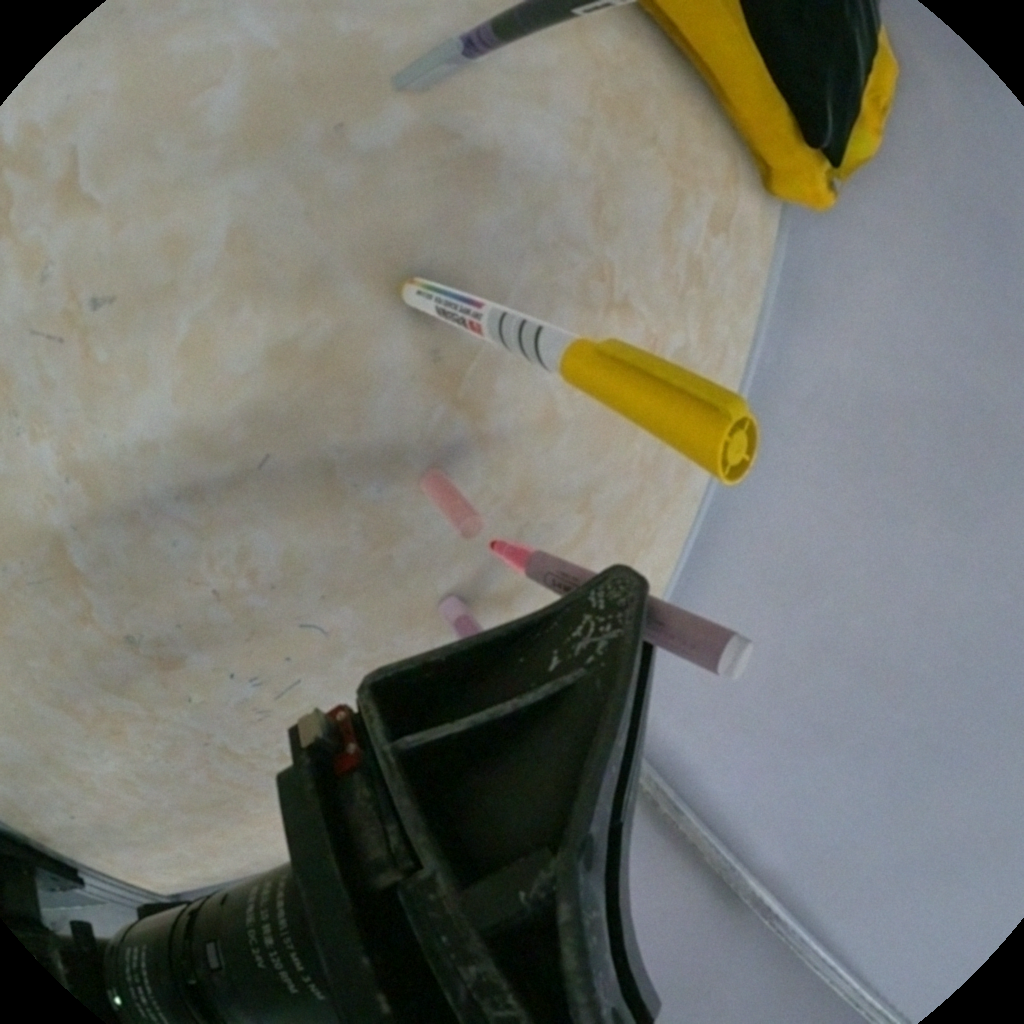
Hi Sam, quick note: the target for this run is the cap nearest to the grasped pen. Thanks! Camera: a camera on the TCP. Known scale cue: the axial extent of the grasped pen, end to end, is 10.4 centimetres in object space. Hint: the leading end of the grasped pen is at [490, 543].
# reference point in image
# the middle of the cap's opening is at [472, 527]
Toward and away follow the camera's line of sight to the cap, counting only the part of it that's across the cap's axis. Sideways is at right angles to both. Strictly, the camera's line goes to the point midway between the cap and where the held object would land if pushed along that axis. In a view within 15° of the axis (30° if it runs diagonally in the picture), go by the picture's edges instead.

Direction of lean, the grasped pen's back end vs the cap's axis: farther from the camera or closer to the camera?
Closer
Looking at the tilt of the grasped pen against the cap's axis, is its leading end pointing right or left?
Left
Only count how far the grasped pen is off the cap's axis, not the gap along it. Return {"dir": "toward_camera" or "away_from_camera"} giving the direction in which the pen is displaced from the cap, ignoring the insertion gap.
{"dir": "toward_camera"}
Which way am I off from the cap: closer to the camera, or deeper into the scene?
Closer to the camera.
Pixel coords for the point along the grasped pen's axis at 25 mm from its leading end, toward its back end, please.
[533, 563]
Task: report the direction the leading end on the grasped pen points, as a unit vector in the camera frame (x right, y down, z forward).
[-0.63, -0.24, 0.74]
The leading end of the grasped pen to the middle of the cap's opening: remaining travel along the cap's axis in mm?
16 mm
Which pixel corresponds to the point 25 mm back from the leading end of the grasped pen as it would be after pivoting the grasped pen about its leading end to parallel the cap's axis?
[526, 583]
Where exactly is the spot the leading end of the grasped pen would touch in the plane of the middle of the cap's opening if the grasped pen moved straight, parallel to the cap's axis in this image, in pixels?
[471, 520]
